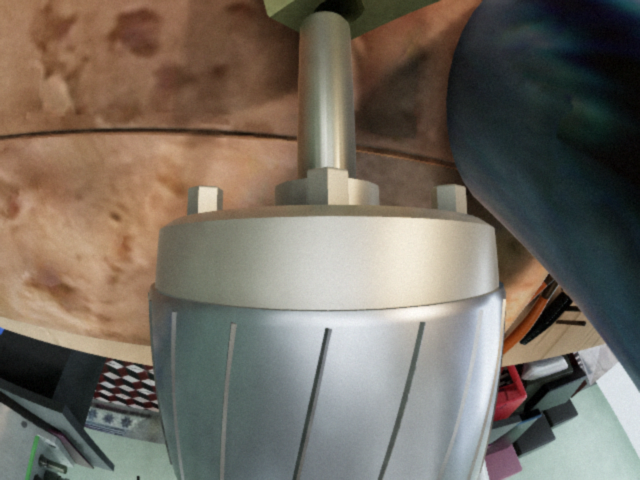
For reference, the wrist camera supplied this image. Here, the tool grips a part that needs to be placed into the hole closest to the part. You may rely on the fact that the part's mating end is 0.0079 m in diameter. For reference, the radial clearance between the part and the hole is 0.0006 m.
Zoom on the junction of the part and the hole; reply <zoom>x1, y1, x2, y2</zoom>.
<zoom>240, 0, 510, 270</zoom>
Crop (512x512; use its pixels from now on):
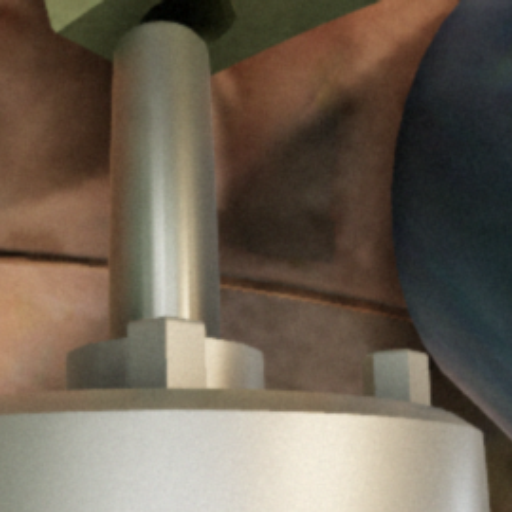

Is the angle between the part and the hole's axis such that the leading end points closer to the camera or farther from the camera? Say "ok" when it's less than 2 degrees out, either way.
farther

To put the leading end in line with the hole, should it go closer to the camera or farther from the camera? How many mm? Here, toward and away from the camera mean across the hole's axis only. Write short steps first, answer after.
Leading end at [161, 46], hole at [187, 23]
Gap along the axis ≈ 2.6 mm
Pushed straight in, it lands at [153, 25]
Its miss has a component of 8.5 px closer to the camera
Scale that way ≈ 6.42 px/mm
Offset = 8.5 / 6.42 = 1.3 mm
Answer: farther, 1.3 mm

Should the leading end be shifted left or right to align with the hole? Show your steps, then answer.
Leading end at [161, 46], hole at [187, 23]
Gap along the axis ≈ 2.6 mm
Pushed straight in, it lands at [153, 25]
Its miss has a component of 32.7 px left
Scale that way ≈ 11.34 px/mm
Offset = 32.7 / 11.34 = 2.9 mm
Answer: right
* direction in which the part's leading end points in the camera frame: [0.00, -1.00, 0.04]
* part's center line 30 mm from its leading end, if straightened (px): [265, 378]
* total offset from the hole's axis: 3.2 mm
